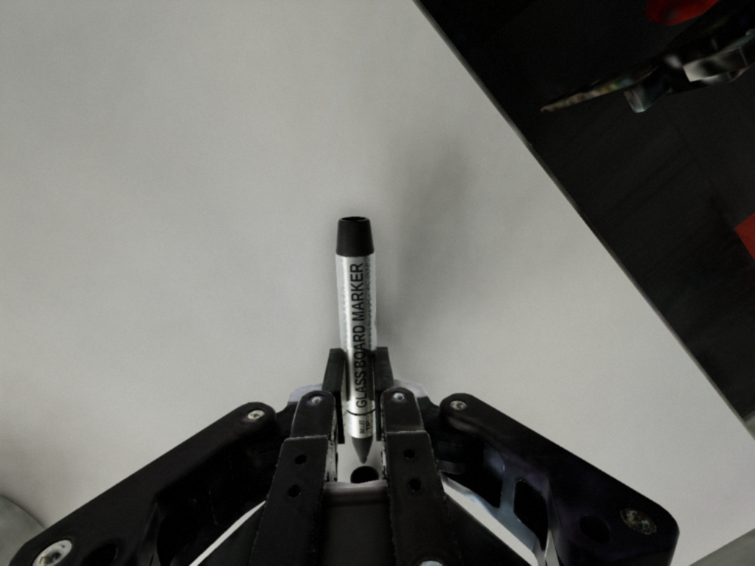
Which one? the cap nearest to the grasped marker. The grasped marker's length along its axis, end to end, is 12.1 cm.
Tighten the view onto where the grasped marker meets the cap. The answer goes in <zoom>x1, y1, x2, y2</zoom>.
<zoom>300, 400, 440, 540</zoom>
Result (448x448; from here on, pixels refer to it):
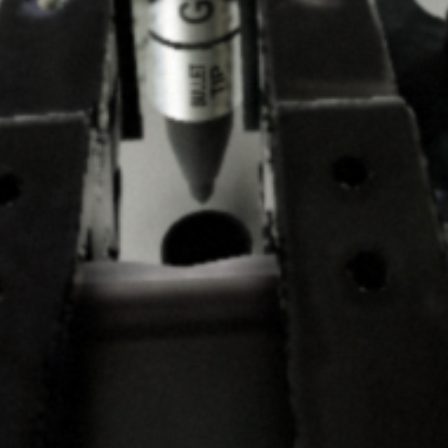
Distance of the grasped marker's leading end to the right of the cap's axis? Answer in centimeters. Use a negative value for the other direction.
-0.05
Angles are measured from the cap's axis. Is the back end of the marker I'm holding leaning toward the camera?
Yes.
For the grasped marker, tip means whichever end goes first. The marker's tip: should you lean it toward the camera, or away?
toward
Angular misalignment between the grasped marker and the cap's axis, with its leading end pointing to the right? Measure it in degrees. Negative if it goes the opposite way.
-0.4
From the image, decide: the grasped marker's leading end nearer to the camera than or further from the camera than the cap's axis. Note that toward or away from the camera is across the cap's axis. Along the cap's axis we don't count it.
Nearer
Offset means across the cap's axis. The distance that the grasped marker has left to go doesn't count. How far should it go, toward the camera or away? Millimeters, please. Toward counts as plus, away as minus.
-8.2 mm
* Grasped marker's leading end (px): [201, 202]
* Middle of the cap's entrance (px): [206, 247]
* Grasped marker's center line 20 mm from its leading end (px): [198, 101]
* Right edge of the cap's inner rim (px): [247, 243]
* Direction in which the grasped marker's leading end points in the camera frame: [0.01, 0.94, 0.35]
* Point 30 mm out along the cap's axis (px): [199, 99]
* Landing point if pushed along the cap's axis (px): [206, 290]
